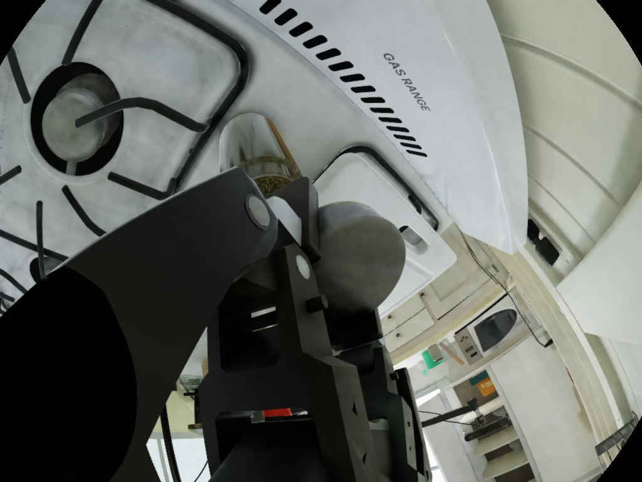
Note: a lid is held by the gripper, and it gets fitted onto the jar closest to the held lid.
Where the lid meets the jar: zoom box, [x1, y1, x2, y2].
[160, 90, 410, 340]
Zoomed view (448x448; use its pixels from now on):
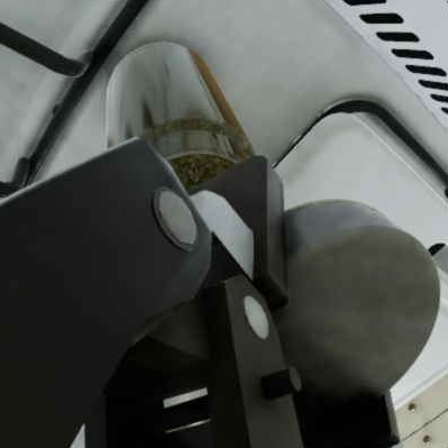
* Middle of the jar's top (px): (193, 214)
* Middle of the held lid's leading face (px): (314, 303)
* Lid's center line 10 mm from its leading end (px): (338, 331)
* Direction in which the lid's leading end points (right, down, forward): [-0.40, -0.46, 0.79]
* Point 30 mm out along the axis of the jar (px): (218, 299)

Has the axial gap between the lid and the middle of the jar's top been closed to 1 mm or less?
No
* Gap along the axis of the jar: 41 mm
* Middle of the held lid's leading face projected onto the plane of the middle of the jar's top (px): (258, 188)
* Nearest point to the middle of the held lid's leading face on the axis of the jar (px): (231, 337)

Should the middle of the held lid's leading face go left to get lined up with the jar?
Yes

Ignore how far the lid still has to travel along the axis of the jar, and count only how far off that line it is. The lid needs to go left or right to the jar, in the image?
Left

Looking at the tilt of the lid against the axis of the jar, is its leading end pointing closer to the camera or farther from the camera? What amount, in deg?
15° farther

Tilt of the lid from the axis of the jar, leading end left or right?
Left
